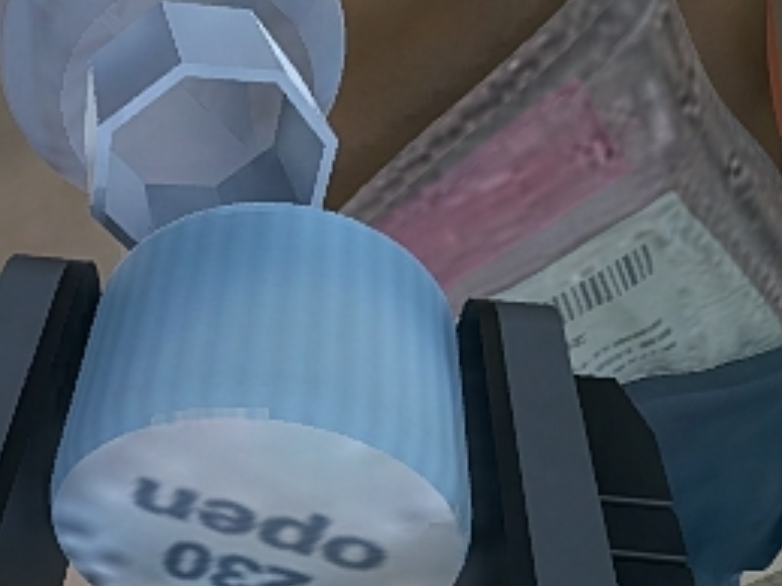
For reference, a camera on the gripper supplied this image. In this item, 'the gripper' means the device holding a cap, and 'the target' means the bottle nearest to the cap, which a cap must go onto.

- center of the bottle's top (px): (215, 177)
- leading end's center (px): (274, 338)
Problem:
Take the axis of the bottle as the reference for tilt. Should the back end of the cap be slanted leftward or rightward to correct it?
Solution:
It should be slanted rightward.
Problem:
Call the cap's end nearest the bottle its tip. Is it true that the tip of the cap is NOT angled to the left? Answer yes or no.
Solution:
yes
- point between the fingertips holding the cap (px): (268, 394)
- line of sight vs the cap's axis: 46 degrees
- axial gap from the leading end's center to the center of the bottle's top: 20.6 mm
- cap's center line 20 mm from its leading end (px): (256, 523)
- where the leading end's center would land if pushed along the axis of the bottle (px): (235, 221)
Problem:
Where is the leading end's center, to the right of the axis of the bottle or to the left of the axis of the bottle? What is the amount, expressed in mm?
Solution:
right, 0.7 mm
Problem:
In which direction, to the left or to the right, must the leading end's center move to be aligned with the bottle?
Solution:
left
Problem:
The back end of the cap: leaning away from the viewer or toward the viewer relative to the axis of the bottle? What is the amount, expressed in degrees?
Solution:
0 degrees
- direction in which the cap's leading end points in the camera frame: [0.10, -0.62, 0.78]
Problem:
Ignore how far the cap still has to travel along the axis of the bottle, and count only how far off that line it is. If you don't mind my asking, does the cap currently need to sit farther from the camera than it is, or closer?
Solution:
closer
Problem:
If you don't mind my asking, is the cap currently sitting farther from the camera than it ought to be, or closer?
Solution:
farther
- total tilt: 17 degrees
